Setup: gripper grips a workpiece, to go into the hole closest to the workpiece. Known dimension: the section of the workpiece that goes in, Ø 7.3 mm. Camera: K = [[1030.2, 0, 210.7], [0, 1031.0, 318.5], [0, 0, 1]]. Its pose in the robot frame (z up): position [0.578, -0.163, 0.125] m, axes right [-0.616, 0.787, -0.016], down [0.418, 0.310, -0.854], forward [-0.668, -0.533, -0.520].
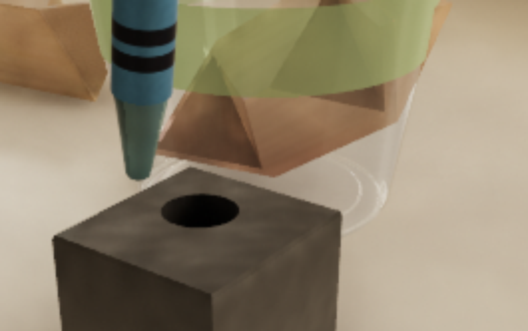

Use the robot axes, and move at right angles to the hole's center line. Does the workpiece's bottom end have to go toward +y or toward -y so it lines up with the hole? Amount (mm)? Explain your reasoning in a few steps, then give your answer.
Move to the right ≈ 8.3 mm, along [-0.66, 0.76, 0.00]
Move away from the viewer ≈ 4.4 mm, along [-0.76, -0.66, 0.00]
y: 8.3 × 0.76 + 4.4 × -0.66 = 3.4 mm
=> +y, 3.4 mm
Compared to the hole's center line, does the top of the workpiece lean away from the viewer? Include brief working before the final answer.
If it were straight, the workpiece would be seen about 67° from end-on
It's seen about 57° from end-on
Its top leans 67 - 57 = 10° toward the viewer, so its bottom points away from the viewer
=> no
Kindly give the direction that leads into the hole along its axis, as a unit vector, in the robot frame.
[0.00, 0.00, -1.00]
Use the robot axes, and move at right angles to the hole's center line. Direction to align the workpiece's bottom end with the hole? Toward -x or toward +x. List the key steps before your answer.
Move to the right ≈ 8.3 mm, along [-0.66, 0.76, 0.00]
Move away from the viewer ≈ 4.4 mm, along [-0.76, -0.66, 0.00]
x: 8.3 × -0.66 + 4.4 × -0.76 = -8.8 mm
=> -x
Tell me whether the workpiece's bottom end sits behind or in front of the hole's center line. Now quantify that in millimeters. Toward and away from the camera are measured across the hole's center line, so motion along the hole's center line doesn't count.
in front, 4.4 mm
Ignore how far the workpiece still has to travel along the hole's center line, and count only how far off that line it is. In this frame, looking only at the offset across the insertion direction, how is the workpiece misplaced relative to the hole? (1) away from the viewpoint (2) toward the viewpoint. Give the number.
2
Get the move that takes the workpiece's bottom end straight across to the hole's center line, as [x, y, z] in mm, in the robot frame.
[-8.8, 3.4, 0.0]
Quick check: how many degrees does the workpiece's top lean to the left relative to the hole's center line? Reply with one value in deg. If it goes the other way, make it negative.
-5
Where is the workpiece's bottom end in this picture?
(138, 175)
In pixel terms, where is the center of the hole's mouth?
(200, 210)
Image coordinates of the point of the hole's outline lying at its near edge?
(201, 227)
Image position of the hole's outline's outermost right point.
(239, 209)
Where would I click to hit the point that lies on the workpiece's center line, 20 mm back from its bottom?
(143, 36)
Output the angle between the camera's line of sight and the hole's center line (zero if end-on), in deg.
65 deg
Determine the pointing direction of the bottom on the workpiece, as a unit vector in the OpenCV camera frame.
[-0.08, 0.76, 0.65]
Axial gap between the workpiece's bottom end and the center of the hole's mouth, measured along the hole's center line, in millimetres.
7.5 mm
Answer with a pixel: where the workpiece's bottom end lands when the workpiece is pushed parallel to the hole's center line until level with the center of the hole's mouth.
(140, 226)
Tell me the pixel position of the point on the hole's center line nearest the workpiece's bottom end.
(198, 160)
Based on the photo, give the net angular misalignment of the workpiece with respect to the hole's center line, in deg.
11 deg
